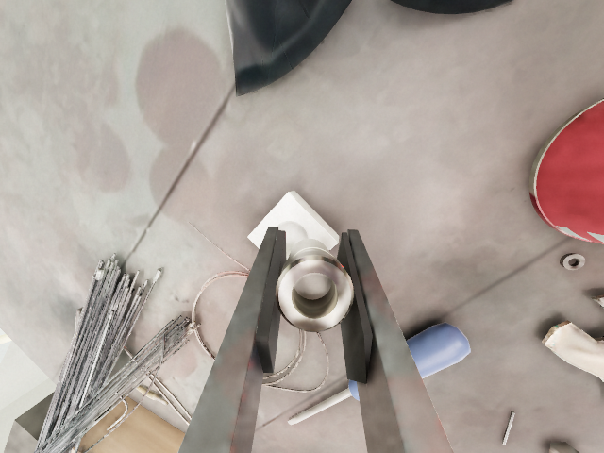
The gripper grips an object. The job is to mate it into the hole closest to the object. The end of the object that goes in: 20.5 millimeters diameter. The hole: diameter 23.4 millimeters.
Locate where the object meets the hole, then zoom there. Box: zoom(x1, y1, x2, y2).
zoom(230, 200, 390, 360)
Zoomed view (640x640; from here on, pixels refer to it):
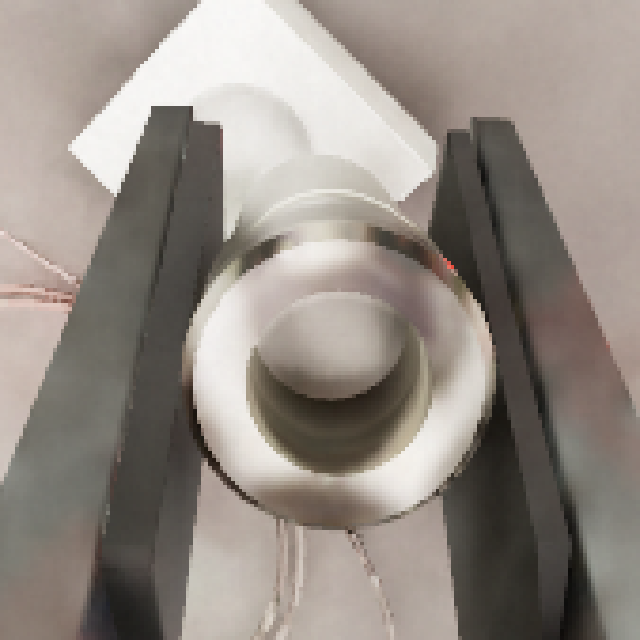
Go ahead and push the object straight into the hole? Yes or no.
No. Tilt the object's tail end 12° left and 10° toward the bottom of the picture, pivoting on its leading end. Shift the object 17 mm left and 3 mm toward the top of the picture. Then push it straight in.
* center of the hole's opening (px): [239, 155]
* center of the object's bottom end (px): [318, 235]
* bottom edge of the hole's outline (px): [240, 226]
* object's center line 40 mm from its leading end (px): [340, 357]
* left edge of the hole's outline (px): [169, 151]
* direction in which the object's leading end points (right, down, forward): [0.00, -0.05, 1.00]
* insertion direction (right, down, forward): [0.22, -0.22, 0.95]
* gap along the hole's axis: 23 mm
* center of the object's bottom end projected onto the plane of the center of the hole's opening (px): [345, 178]
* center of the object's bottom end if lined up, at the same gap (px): [189, 206]
